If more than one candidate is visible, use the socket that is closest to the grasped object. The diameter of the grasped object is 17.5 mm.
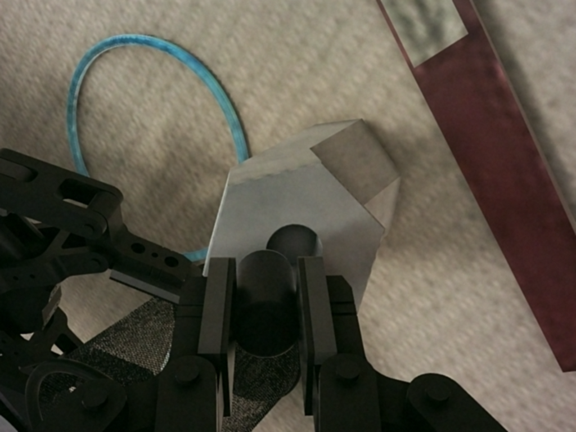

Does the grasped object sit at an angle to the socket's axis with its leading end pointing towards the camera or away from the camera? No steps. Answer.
towards
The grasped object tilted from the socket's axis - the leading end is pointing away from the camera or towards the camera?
towards
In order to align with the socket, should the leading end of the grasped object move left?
no
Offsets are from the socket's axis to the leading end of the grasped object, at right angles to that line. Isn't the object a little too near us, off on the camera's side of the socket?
No
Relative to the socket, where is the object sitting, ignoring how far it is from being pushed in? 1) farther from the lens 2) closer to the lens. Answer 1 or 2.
1
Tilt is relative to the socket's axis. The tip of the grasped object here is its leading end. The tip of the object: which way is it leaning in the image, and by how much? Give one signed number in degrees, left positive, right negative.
-3°
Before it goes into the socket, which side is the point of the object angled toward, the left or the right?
It's angled toward the right.
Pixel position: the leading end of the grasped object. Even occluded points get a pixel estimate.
(264, 273)
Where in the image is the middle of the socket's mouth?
(294, 252)
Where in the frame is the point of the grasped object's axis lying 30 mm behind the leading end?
(266, 329)
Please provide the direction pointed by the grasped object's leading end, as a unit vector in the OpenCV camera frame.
[-0.05, -0.41, 0.91]
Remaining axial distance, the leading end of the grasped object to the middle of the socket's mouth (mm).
10 mm
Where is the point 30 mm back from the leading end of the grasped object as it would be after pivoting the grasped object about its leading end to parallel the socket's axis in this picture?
(267, 306)
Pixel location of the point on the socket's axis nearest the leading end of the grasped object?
(296, 260)
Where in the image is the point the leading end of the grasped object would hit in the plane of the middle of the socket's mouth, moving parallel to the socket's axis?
(263, 263)
